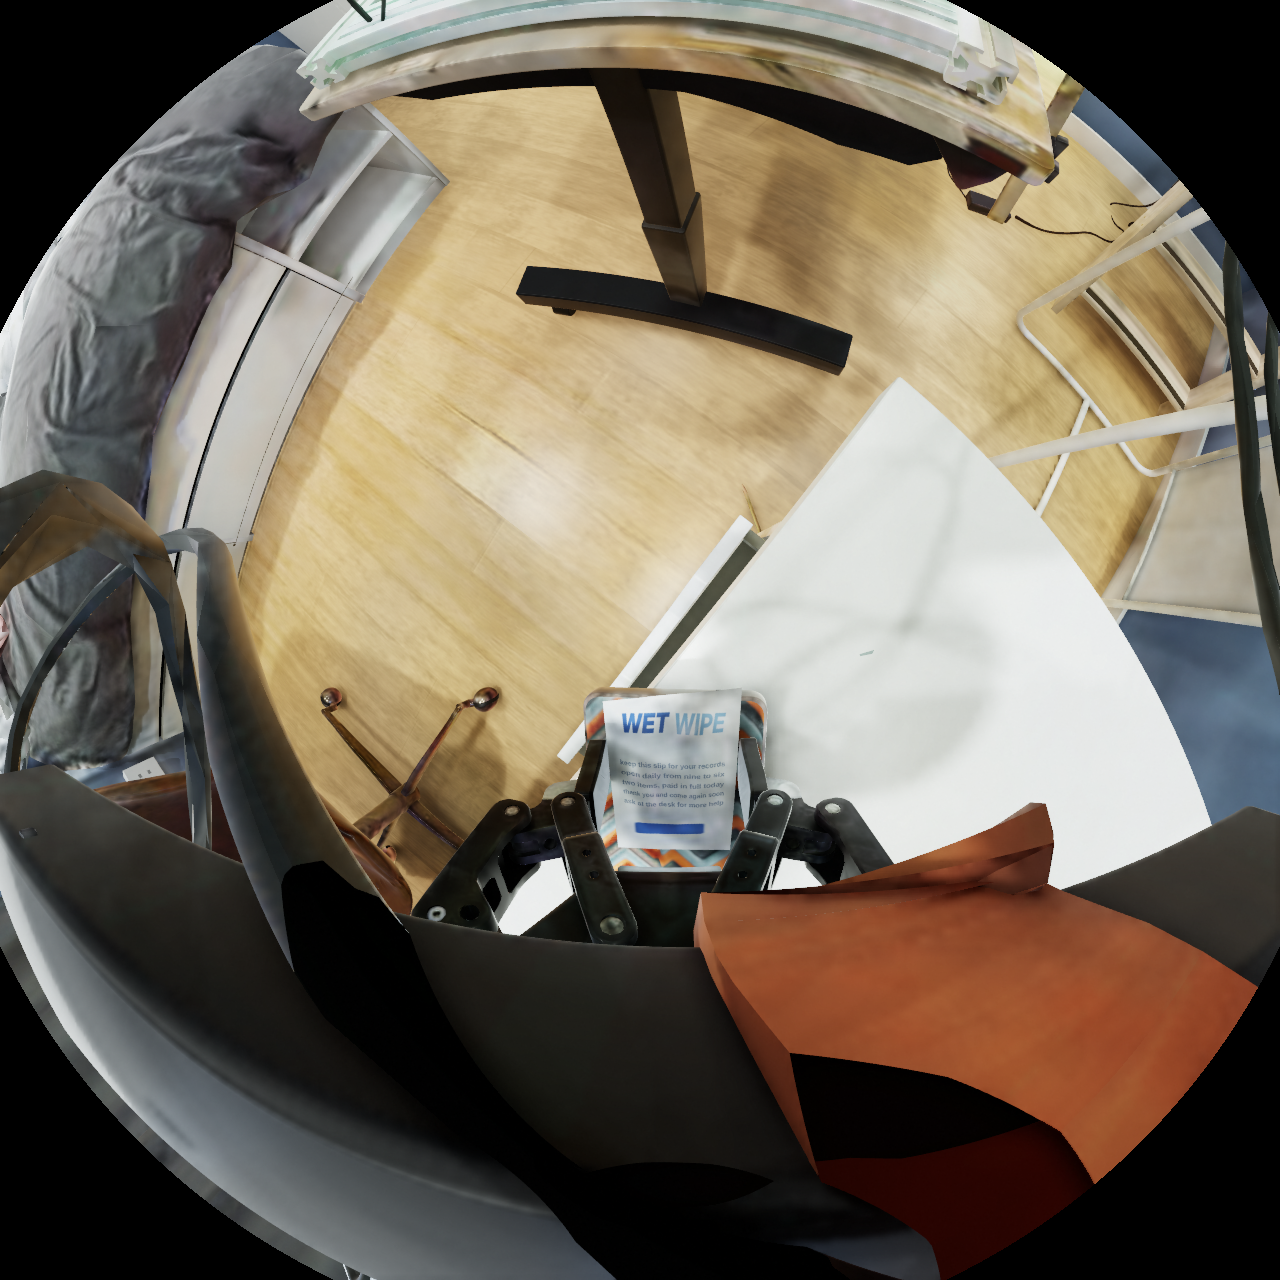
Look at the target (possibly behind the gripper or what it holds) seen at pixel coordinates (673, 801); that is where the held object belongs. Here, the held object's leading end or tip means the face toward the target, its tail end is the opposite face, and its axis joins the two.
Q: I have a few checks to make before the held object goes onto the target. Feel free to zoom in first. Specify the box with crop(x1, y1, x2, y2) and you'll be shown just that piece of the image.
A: crop(470, 500, 1020, 1050)
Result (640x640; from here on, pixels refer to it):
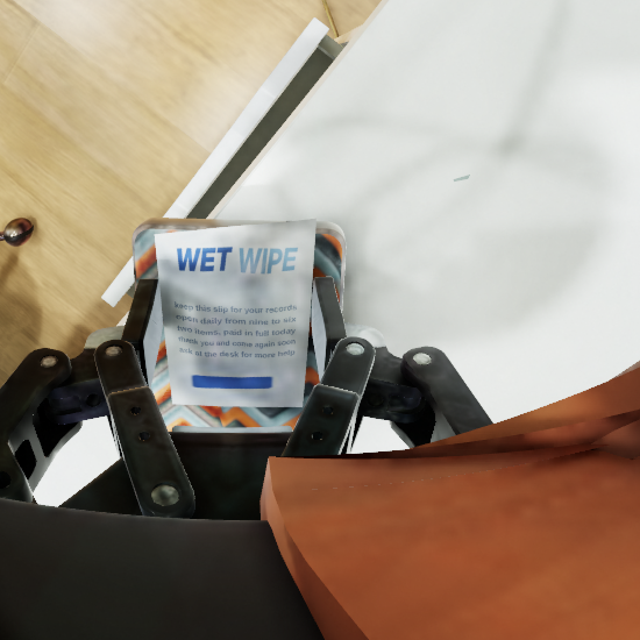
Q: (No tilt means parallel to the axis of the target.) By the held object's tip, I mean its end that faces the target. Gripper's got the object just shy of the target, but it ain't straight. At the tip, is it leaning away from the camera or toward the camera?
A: Toward
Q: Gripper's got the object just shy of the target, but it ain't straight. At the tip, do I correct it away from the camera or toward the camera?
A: Away
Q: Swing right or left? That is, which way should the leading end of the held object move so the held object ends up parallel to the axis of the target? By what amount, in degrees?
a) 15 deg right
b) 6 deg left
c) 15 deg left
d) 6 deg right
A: d
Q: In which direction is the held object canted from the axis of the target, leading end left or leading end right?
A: Left
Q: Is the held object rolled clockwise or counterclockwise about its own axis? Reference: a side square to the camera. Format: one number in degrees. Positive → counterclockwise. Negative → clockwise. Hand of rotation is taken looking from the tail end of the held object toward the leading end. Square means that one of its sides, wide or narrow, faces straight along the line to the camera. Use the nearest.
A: 5
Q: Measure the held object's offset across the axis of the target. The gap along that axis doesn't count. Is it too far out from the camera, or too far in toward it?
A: Too far in toward the camera, 16.7 mm.
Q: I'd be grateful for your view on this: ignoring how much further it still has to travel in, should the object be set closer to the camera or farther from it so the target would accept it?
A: farther
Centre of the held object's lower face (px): [236, 325]
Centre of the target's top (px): [236, 350]
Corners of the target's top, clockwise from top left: [129, 224], [347, 230], [328, 453], [145, 439]
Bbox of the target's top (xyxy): [129, 224, 347, 453]
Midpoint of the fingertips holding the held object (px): [236, 293]
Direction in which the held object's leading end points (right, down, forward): [0.11, -0.37, 0.92]
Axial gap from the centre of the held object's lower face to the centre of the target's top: 10.1 mm
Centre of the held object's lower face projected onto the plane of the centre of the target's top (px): [239, 313]
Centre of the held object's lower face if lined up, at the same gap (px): [233, 363]
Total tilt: 11 deg
